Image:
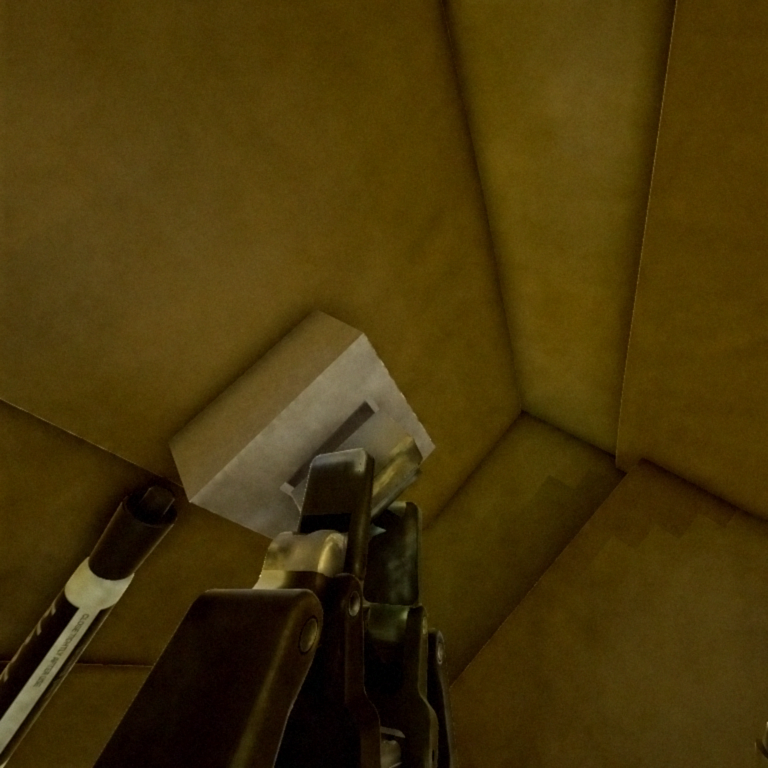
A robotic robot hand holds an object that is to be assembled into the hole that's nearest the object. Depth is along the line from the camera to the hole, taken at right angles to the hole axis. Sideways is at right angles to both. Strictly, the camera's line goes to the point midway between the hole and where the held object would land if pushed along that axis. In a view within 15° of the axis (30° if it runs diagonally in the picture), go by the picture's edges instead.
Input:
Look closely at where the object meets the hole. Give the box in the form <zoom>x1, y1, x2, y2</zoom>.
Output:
<zoom>200, 300, 470, 570</zoom>
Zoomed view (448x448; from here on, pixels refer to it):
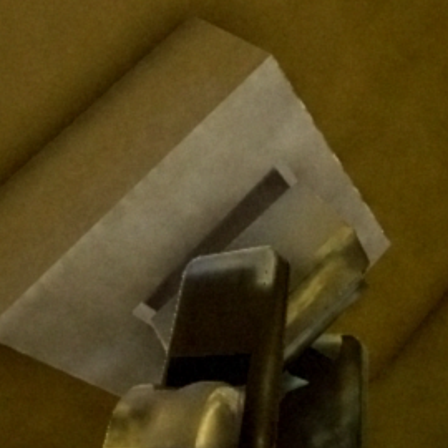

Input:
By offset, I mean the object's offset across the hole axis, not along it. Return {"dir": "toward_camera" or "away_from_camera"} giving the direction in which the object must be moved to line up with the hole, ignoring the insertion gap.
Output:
{"dir": "toward_camera"}

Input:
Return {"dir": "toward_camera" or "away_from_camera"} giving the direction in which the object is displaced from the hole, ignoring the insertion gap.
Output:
{"dir": "away_from_camera"}

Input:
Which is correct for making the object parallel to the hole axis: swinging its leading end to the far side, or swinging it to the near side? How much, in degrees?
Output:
Far side, 1°

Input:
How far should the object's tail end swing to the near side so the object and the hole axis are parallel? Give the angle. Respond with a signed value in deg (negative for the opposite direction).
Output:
1

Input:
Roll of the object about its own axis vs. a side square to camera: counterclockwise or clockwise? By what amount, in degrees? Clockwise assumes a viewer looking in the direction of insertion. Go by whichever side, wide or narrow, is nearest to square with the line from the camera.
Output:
Counterclockwise, 4°

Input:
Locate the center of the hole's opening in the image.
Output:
(256, 276)

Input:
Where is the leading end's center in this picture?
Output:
(267, 286)

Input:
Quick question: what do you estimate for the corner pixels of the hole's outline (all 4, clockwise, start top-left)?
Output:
(281, 158), (350, 249), (234, 378), (130, 312)

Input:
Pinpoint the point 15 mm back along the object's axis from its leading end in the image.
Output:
(302, 329)

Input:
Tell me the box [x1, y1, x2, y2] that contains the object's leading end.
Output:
[146, 177, 359, 378]

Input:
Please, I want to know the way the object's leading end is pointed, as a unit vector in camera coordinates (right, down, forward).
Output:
[-0.57, -0.45, 0.69]

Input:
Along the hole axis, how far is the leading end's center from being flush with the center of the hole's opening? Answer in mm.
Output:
2.3 mm

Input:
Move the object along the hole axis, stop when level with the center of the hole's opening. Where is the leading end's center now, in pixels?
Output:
(261, 281)
